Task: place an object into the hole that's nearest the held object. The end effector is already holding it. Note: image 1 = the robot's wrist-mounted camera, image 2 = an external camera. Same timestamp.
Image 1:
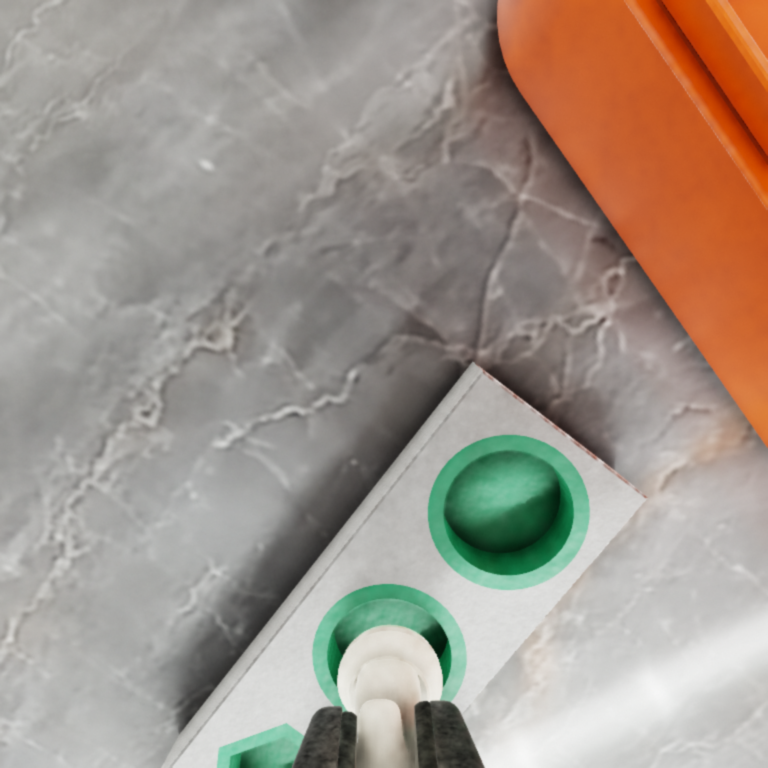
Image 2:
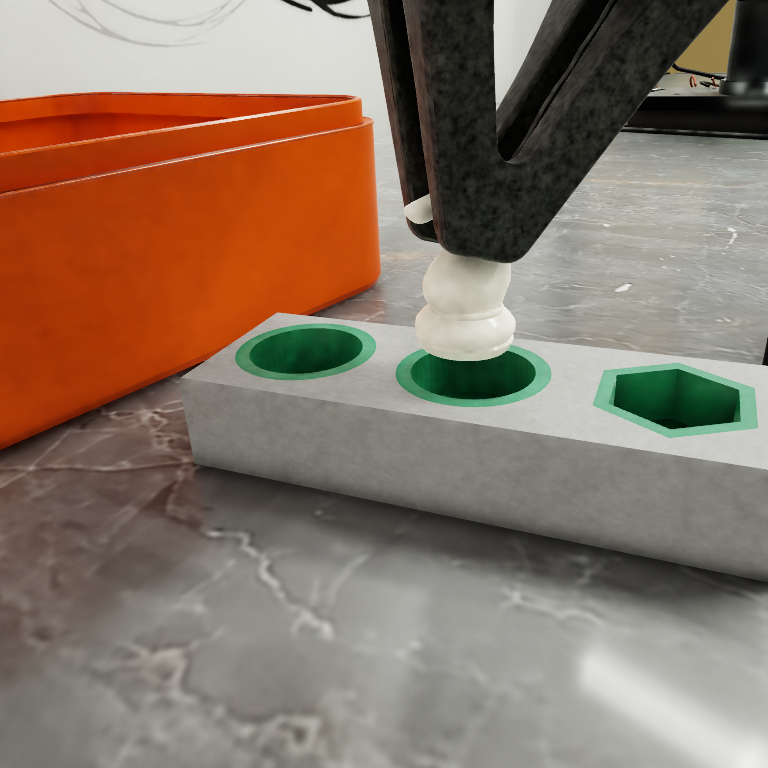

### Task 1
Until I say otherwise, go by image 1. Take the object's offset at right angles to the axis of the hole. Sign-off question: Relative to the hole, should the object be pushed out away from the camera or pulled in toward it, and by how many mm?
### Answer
Out away from the camera, 1.5 mm
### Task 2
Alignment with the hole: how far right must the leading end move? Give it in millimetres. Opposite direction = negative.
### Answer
-0.4
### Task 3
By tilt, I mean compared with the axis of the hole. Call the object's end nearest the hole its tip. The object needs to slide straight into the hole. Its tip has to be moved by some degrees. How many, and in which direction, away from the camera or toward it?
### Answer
2 degrees, away from the camera.
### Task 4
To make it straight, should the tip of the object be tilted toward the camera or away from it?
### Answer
The tip should be tilted 2° away from the camera.
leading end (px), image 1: x=390, y=667
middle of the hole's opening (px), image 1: x=389, y=657
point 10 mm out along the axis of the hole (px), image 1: x=386, y=689
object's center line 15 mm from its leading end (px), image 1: x=387, y=724
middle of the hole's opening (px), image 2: x=472, y=370
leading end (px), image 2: x=464, y=343
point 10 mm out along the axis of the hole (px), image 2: x=472, y=321
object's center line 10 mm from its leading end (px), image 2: x=466, y=292
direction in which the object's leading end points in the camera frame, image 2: [0.01, 0.90, 0.43]
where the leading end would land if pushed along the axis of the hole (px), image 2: x=464, y=370
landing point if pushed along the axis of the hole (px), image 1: x=391, y=650
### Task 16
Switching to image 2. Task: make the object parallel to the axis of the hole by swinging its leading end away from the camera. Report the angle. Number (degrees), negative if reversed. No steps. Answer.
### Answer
1
